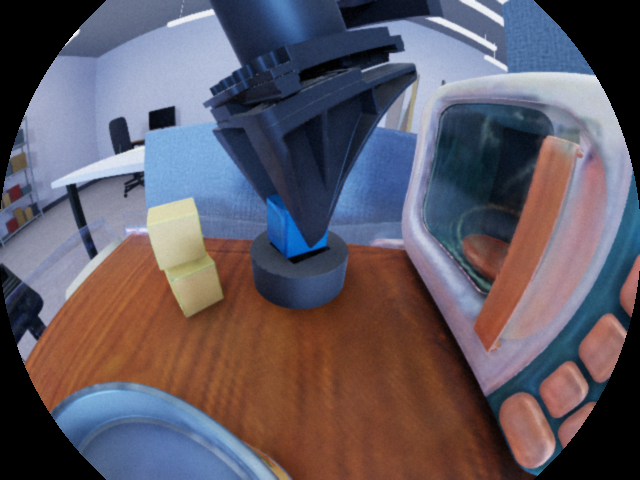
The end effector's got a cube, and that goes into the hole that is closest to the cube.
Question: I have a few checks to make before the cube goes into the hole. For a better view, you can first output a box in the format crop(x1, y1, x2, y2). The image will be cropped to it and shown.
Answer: crop(230, 180, 360, 310)
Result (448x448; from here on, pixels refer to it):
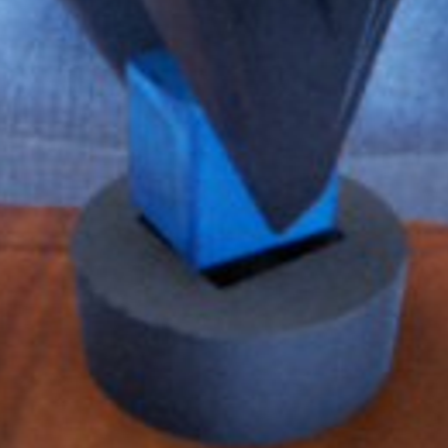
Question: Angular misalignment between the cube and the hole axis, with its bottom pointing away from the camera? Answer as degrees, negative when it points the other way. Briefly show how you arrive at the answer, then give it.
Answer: Bottom at [227, 213]
10 mm back along its center line: [228, 167]
If it were straight, that would be at [228, 167]
The difference has a component of 0.0 px nearer to the camera
At about 2.51 px/mm, that's 0.0 / 2.51 = 0.0 mm
Its back end leans asin(0.0 / 10) = 0° that way
So: 0
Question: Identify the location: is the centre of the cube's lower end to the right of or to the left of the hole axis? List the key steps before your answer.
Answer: Bottom at [227, 213], hole at [239, 226]
Gap along the axis ≈ 2.6 mm
Pushed straight in, it lands at [227, 225]
Its miss has a component of 11.9 px to the left
Scale that way ≈ 5.2 px/mm
Offset = 11.9 / 5.2 = 2.3 mm
So: left
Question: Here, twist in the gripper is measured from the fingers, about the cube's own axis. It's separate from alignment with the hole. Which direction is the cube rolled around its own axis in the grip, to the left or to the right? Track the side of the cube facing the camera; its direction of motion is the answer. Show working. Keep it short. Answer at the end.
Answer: Across its bottom, its midline runs from [157, 233] to [292, 195]
Square in the fingers, that would run from [160, 236] to [288, 192]
So it's rolled about 5° to the left
So: left
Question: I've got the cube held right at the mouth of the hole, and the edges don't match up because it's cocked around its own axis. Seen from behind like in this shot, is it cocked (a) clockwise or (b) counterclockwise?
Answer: a
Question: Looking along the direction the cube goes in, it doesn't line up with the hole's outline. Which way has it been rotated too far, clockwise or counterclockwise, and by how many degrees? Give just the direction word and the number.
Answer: clockwise 6
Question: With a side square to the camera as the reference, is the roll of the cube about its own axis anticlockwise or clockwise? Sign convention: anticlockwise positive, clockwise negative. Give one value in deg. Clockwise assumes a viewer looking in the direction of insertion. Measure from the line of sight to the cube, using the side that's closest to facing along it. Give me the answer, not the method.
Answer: +30
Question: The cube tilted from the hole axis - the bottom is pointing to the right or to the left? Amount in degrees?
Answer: 0 degrees
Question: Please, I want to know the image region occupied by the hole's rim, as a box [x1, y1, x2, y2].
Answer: [133, 175, 349, 291]
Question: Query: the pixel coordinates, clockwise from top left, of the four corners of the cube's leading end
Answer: [127, 198], [255, 166], [334, 229], [193, 273]
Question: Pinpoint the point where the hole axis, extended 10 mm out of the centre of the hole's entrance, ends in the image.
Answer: [240, 180]
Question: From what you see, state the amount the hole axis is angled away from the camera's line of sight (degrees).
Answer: 58
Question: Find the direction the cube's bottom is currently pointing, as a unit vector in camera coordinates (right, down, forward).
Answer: [-0.07, 0.86, 0.50]
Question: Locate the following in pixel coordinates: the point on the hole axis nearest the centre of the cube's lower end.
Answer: [239, 214]
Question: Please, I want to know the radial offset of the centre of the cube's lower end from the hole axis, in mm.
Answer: 2.3
